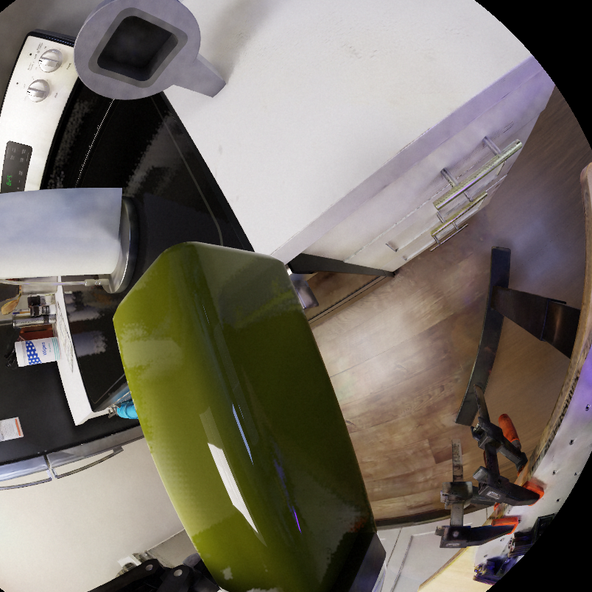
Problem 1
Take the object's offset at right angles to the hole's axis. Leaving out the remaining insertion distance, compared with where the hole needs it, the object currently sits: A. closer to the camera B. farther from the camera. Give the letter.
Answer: B
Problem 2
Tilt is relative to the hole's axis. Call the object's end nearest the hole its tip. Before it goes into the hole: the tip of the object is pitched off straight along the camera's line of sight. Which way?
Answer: Away from the lens
